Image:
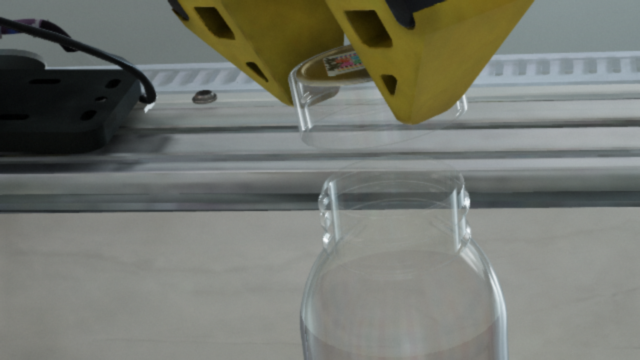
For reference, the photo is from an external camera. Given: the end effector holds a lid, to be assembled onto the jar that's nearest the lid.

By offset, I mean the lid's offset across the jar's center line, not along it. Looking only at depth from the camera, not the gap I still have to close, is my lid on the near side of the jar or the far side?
It's on the far side.
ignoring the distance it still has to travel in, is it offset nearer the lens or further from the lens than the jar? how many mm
further from the lens, 1.9 mm
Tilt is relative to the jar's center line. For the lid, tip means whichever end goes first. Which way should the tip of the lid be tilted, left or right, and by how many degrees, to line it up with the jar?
Left, 7 degrees
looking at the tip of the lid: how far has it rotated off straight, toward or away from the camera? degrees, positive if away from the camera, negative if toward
-7°
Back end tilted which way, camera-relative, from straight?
Away from the camera.
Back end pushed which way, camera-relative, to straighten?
Toward the camera.
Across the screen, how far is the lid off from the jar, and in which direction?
0.7 mm to the left
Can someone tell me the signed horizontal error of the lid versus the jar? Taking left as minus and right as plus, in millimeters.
-0.7 mm
